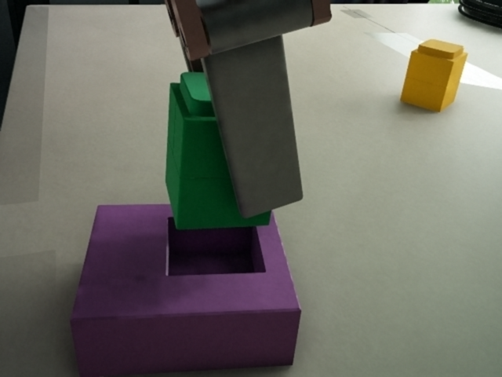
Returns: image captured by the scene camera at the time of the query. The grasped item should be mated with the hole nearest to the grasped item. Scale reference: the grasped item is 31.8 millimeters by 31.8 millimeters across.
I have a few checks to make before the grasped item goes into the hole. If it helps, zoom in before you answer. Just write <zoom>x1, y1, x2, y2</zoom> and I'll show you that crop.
<zoom>120, 90, 310, 280</zoom>
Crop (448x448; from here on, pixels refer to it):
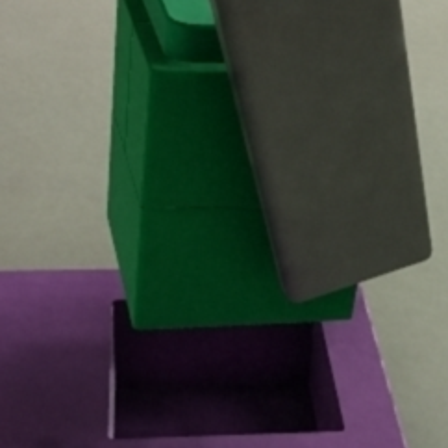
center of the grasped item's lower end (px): [223, 265]
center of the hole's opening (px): [221, 361]
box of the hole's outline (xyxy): [108, 296, 345, 439]
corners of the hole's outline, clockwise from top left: [112, 299], [315, 296], [345, 431], [108, 439]
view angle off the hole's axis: 52°
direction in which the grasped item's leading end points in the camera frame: [-0.13, 0.86, 0.50]
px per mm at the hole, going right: 6.5
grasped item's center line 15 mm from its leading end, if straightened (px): [226, 178]
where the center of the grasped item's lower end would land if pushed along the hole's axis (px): [221, 336]

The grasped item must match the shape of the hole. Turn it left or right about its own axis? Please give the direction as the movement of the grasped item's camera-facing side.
left

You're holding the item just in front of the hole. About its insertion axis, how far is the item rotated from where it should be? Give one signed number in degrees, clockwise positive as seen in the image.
-8°

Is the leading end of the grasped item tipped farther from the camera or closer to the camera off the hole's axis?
closer

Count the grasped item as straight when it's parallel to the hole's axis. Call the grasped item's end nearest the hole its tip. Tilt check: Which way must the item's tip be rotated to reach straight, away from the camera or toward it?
The tip must be rotated 2° away from the camera.

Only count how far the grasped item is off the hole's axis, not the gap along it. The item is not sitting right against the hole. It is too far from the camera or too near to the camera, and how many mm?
Too far from the camera, by 6 mm.

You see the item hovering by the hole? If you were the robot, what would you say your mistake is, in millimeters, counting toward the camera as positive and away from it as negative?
-6 mm
